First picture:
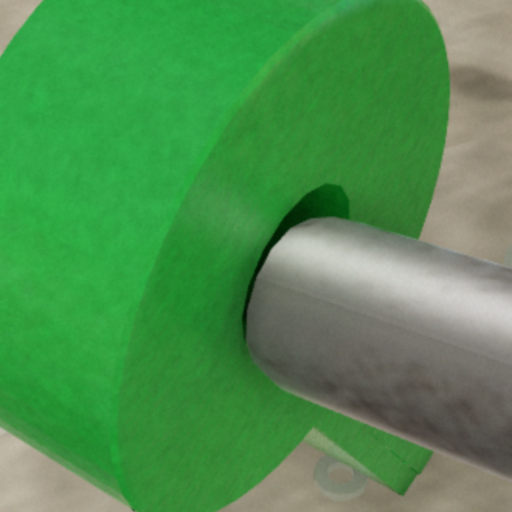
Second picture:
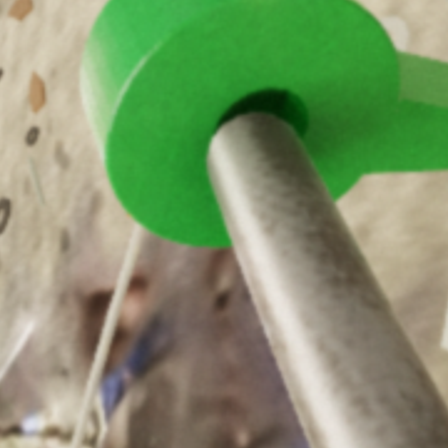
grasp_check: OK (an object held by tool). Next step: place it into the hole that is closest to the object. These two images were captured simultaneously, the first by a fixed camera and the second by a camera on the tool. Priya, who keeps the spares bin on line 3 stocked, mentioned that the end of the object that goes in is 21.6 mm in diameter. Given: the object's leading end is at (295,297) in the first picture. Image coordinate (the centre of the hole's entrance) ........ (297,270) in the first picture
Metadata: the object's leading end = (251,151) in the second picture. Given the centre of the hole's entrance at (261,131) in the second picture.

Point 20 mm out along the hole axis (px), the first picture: (446,340)
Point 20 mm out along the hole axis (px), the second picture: (295,186)
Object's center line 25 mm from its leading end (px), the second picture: (280,216)
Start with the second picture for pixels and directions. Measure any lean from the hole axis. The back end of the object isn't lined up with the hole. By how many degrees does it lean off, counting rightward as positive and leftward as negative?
-3°
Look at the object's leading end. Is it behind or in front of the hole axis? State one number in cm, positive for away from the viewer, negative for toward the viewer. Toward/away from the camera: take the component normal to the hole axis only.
+0.11
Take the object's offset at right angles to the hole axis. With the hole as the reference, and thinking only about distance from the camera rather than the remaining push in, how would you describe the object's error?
Further from the camera than the target
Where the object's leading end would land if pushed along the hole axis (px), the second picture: (247,144)
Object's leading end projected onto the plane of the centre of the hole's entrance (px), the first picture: (276,288)
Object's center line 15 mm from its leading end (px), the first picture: (407,336)
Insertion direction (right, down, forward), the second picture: [-0.46, -0.65, 0.60]
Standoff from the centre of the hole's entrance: 0.27 cm
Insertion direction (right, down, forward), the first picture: [-0.71, -0.39, 0.59]
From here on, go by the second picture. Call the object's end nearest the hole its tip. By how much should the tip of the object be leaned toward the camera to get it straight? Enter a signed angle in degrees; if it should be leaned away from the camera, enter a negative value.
9°
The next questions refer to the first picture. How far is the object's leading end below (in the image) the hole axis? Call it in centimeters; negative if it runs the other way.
+0.31
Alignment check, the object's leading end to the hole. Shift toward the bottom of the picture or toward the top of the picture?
Up
